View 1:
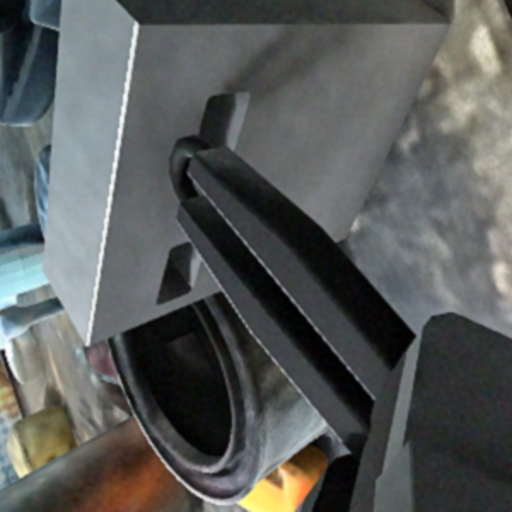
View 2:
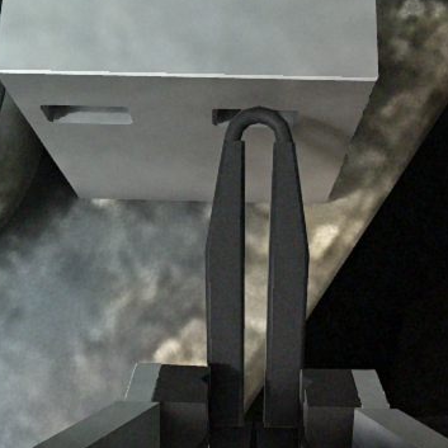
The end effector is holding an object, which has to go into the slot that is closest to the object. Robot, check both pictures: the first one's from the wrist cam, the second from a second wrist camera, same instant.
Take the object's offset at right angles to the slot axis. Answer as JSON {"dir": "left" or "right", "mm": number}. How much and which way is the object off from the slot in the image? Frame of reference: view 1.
{"dir": "left", "mm": 8.2}
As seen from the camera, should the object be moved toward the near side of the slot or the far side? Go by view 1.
far
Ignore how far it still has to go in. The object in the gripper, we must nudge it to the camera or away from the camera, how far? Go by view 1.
Away from the camera, 7.9 mm.
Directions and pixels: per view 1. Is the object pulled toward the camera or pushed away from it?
pulled
